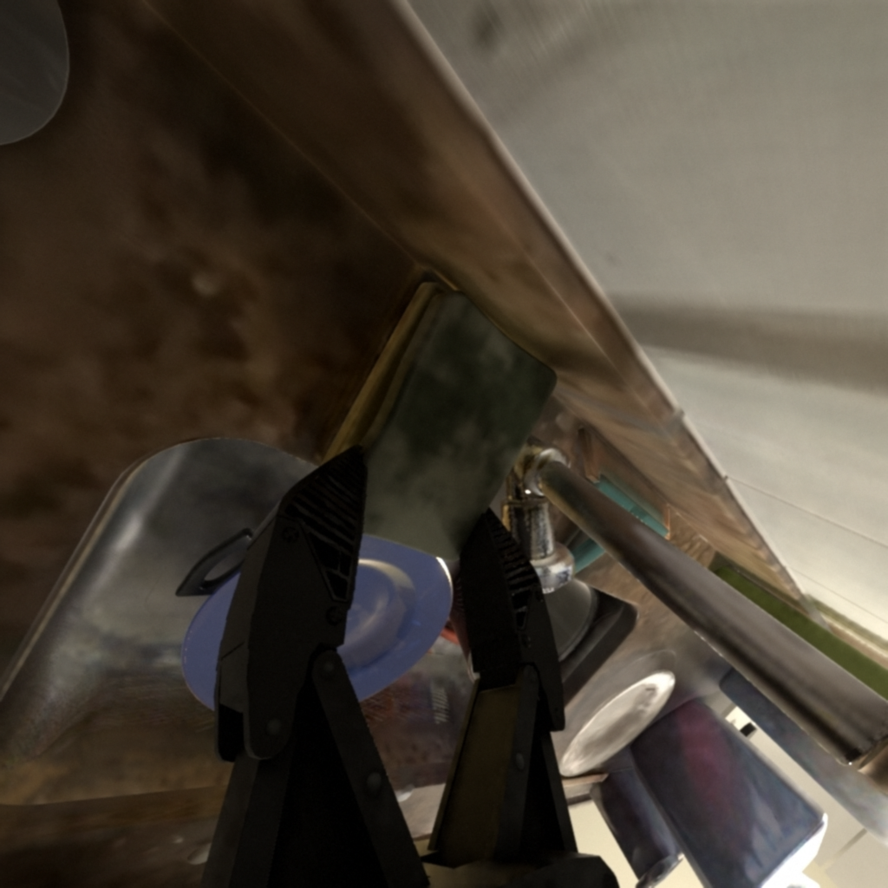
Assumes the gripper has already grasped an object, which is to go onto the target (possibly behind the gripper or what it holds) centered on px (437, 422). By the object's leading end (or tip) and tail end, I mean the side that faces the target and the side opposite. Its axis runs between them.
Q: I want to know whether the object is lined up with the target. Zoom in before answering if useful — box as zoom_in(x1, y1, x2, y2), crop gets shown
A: zoom_in(160, 140, 600, 580)
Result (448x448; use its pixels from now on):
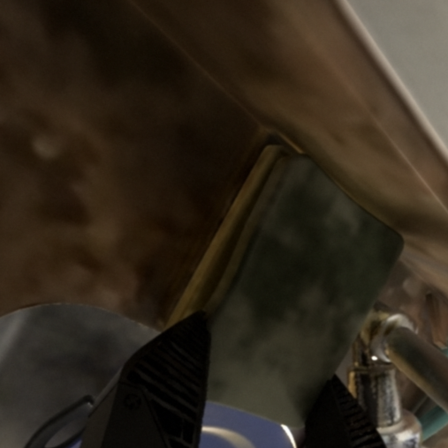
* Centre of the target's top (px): (282, 287)
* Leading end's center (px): (283, 298)
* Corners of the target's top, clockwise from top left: (279, 141), (389, 230), (284, 391), (160, 351)
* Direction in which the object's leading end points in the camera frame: [-0.43, -0.29, 0.86]
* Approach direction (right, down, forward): [-0.38, -0.40, 0.84]
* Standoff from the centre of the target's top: 11.4 mm
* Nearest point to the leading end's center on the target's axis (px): (290, 295)
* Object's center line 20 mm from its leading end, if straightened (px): (300, 315)
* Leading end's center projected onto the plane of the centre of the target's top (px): (275, 290)
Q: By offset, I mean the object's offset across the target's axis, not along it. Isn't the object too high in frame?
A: No
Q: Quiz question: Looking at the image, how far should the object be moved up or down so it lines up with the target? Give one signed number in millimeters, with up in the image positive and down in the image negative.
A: +1.0 mm
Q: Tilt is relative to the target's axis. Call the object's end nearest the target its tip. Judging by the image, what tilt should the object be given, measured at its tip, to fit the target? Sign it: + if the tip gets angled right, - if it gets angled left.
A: 3°
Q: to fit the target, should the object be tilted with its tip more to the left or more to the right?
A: right
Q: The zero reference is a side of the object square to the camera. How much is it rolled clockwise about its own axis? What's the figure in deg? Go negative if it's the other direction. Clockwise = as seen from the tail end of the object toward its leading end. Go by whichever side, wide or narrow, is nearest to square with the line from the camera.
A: -5
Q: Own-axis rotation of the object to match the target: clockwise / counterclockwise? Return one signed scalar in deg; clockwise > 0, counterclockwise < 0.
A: 0
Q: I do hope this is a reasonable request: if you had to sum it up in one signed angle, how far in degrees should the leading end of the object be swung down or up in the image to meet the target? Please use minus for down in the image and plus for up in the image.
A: +6°
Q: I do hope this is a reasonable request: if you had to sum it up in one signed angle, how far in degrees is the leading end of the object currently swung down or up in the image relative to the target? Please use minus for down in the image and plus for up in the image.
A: -6°
